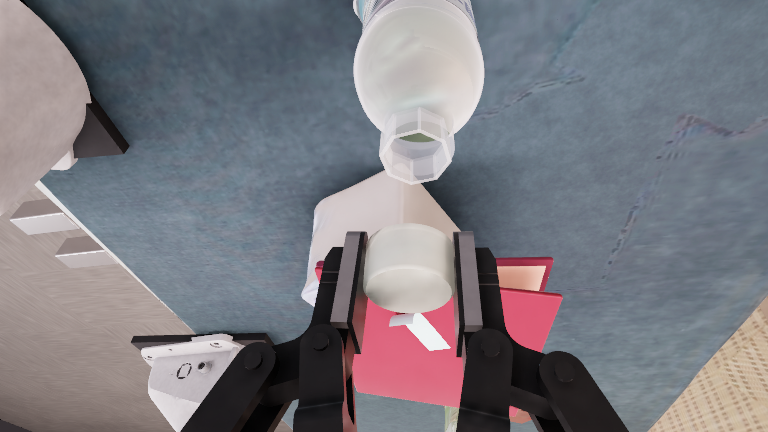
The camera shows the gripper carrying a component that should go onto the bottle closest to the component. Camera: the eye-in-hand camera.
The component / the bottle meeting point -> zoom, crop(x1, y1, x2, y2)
crop(280, 50, 550, 320)
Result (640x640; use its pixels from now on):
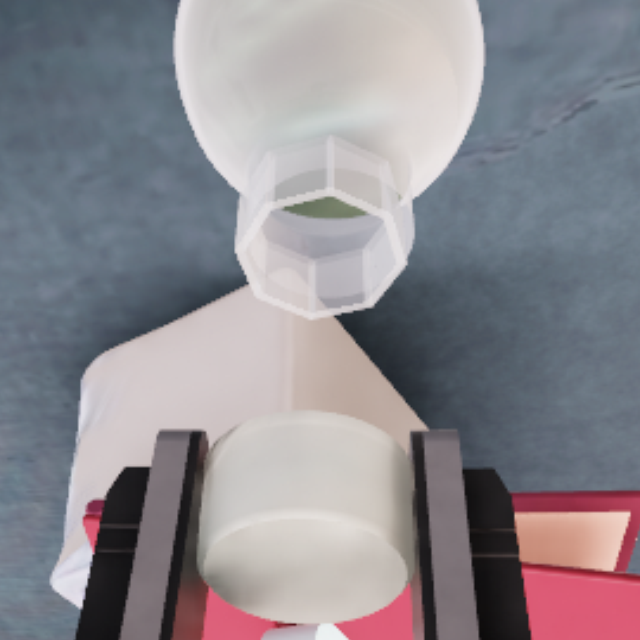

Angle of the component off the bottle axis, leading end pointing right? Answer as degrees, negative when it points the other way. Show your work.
Leading end at (307, 477)
10 mm back along its center line: (305, 533)
If it were straight, that would be at (306, 532)
The difference has a component of 0.9 px left
At about 6.91 px/mm, that's 0.9 / 6.91 = 0.1 mm
Its back end leans asin(0.1 / 10) = 1° that way, so its leading end points right
So: +1

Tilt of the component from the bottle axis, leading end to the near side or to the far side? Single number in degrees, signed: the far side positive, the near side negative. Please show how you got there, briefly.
Leading end at (307, 477)
10 mm back along its center line: (305, 533)
If it were straight, that would be at (306, 532)
The difference has a component of 1.0 px to the far side
At about 3.93 px/mm, that's 1.0 / 3.93 = 0.3 mm
Its back end leans asin(0.3 / 10) = 2° that way, so its leading end points to the near side
So: -2

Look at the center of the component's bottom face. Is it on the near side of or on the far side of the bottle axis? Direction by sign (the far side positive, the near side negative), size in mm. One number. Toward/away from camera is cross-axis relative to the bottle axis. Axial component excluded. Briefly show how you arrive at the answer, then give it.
Leading end at (307, 477), bottle at (320, 257)
Gap along the axis ≈ 25.8 mm
Pushed straight on, it lands at (308, 355)
Its miss has a component of 97.3 px to the far side
Scale that way ≈ 4.56 px/mm
Offset = 97.3 / 4.56 = 21.3 mm
So: +21.3

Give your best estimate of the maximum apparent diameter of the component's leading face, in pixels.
209 px

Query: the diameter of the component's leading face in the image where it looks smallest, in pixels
123 px

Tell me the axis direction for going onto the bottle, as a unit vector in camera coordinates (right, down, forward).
[0.05, -0.74, 0.67]

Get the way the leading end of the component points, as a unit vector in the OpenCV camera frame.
[0.06, -0.76, 0.65]

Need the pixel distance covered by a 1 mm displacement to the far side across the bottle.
5.0

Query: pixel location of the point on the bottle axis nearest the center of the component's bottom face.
(320, 381)
